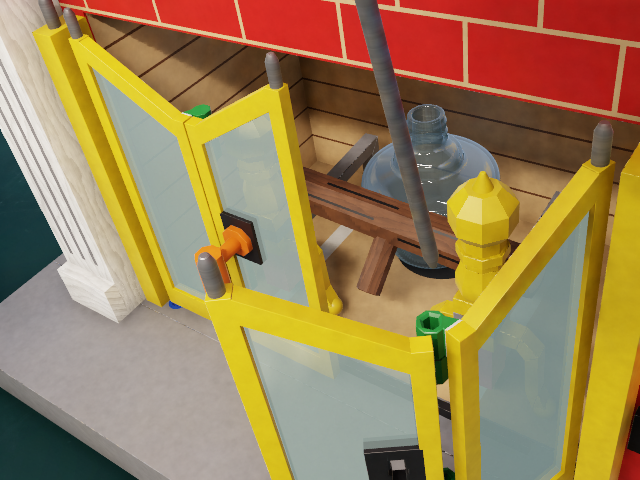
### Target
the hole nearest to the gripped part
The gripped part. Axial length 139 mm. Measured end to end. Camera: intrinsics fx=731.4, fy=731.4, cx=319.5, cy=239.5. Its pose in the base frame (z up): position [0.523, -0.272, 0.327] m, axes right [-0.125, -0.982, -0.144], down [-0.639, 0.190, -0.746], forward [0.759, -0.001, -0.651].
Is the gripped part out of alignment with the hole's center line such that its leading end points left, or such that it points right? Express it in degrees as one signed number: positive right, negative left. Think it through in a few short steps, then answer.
Leading end at [433, 266]
50 mm back along its center line: [392, 105]
If it were straight, that would be at [423, 94]
The difference has a component of 31.4 px left
At about 4.83 px/mm, that's 31.4 / 4.83 = 6.5 mm
Its top leans asin(6.5 / 50) = 7° that way, so its leading end points right
Answer: 7
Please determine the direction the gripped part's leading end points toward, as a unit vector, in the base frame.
[0.03, -0.14, -0.99]
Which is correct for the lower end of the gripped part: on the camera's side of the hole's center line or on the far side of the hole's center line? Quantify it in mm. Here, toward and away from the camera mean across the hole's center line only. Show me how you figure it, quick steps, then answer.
Leading end at [433, 266], hole at [431, 321]
Gap along the axis ≈ 25.5 mm
Pushed straight in, it lands at [437, 333]
Its miss has a component of 12.3 px towards the camera
Scale that way ≈ 2.7 px/mm
Offset = 12.3 / 2.7 = 4.6 mm
Answer: Camera's side, 4.6 mm
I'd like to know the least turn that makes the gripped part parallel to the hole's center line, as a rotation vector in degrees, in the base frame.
[8, 2, 0]
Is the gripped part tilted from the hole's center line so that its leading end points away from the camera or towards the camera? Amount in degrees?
Away, 3 degrees
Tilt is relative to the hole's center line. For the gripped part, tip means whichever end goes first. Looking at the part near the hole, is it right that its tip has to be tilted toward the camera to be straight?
Yes
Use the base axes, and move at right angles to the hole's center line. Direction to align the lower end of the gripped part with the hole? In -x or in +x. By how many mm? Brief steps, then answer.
Move right ≈ -1.6 mm, along [-0.20, -0.98, 0.00]
Move away from the camera ≈ 4.6 mm, along [0.98, -0.20, 0.00]
x: -1.6 × -0.2 + 4.6 × 0.98 = 4.8 mm
Answer: +x, 4.8 mm
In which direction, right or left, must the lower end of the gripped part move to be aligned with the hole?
Left
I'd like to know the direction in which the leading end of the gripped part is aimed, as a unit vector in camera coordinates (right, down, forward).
[0.27, 0.69, 0.67]
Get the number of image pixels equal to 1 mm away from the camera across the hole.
2.7
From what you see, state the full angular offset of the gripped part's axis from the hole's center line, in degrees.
8 degrees
